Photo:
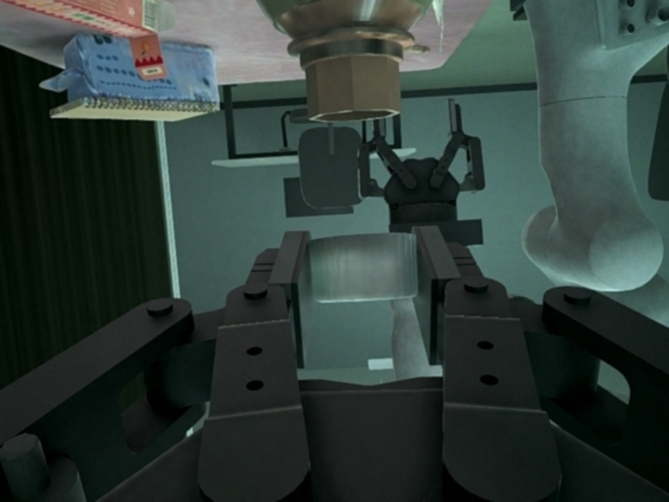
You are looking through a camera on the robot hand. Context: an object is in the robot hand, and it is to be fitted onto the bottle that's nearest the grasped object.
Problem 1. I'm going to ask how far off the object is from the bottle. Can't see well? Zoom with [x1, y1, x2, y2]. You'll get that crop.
[180, 70, 490, 380]
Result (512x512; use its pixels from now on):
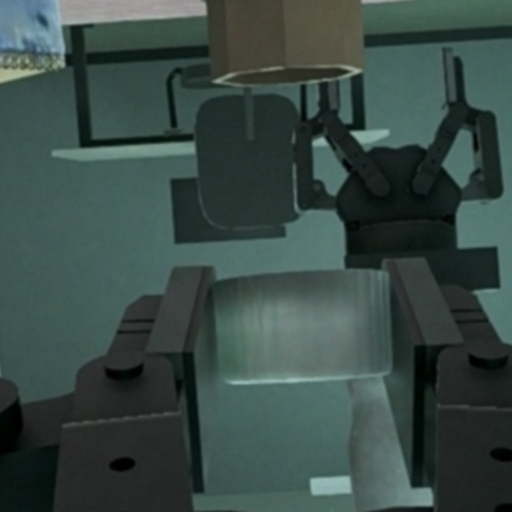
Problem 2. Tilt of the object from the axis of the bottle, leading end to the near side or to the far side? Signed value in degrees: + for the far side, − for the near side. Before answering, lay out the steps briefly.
Leading end at (301, 278)
10 mm back along its center line: (304, 339)
If it were straight, that would be at (304, 338)
The difference has a component of 1.7 px to the near side
At about 0.98 px/mm, that's 1.7 / 0.98 = 1.7 mm
Its back end leans asin(1.7 / 10) = 10° that way, so its leading end points to the far side
Answer: 10
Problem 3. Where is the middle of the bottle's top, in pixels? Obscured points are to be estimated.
(288, 76)
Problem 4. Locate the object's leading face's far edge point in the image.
(301, 284)
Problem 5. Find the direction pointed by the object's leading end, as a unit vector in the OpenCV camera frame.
[-0.05, -1.00, 0.06]
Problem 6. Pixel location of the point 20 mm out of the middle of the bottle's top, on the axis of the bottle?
(295, 207)
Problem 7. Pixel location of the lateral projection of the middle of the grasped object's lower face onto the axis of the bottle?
(299, 281)
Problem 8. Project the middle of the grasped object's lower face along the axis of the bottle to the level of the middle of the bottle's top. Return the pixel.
(289, 80)
